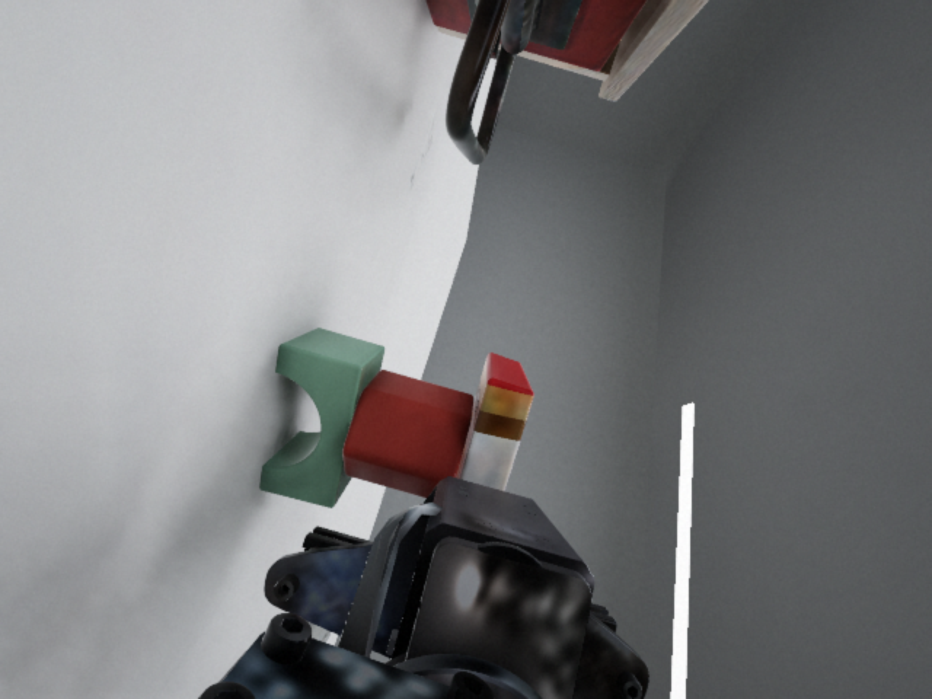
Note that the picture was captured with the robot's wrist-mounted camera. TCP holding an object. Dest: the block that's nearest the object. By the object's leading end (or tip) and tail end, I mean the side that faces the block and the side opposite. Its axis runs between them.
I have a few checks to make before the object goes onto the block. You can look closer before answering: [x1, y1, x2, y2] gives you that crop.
[320, 290, 630, 600]
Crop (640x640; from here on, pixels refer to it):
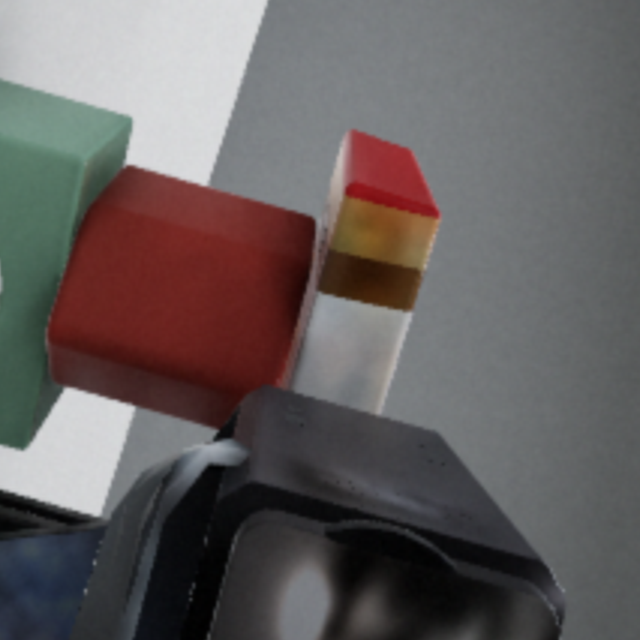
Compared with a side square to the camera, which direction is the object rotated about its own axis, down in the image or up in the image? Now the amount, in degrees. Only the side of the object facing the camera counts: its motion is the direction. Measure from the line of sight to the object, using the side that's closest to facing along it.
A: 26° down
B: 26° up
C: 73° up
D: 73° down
A
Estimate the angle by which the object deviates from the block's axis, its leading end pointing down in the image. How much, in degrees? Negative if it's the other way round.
0
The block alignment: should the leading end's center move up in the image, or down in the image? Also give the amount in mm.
0 mm
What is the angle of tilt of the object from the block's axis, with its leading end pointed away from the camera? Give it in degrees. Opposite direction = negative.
1
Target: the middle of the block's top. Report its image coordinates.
[290, 324]
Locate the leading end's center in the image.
[294, 326]
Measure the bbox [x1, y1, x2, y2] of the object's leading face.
[230, 122, 345, 579]
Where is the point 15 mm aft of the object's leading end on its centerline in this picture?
[367, 346]
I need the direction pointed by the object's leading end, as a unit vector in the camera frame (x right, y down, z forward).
[-0.96, -0.26, 0.01]
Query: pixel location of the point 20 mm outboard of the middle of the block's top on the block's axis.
[388, 352]
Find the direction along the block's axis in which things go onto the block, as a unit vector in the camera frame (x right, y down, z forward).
[-0.96, -0.27, 0.00]
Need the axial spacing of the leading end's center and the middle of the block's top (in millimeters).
1 mm
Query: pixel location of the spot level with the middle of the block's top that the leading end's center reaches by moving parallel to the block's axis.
[289, 325]
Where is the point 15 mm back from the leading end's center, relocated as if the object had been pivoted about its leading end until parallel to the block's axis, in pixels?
[366, 347]
